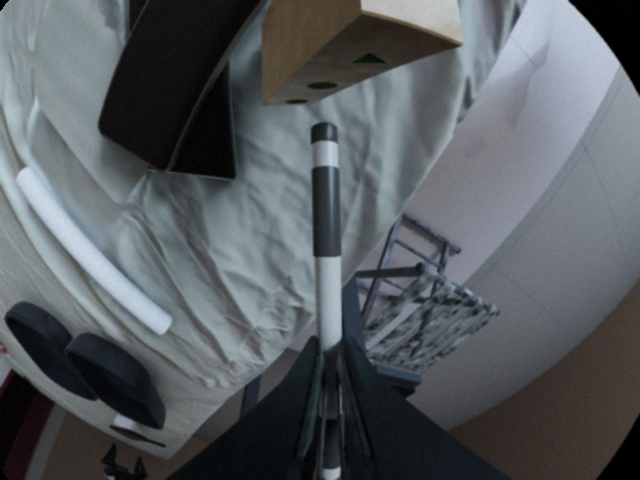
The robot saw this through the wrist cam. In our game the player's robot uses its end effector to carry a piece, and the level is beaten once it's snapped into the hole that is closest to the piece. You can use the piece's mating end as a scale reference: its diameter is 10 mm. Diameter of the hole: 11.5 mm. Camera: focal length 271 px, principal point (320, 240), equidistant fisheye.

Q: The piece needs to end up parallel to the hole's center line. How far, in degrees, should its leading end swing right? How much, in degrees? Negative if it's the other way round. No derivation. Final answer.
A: 0

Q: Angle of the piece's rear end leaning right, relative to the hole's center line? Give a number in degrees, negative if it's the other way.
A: 0

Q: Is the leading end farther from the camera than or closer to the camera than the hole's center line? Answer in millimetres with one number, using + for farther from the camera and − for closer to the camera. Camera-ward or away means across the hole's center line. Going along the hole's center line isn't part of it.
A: 1

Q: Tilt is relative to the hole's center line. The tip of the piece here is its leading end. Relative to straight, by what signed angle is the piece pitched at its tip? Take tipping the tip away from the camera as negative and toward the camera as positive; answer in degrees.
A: -19°
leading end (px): (323, 126)
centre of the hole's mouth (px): (322, 85)
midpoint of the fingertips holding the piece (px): (328, 349)
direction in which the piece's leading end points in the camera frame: [-0.02, -1.00, -0.01]
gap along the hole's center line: 16 mm
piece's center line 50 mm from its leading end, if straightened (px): (327, 254)
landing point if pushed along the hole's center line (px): (322, 86)
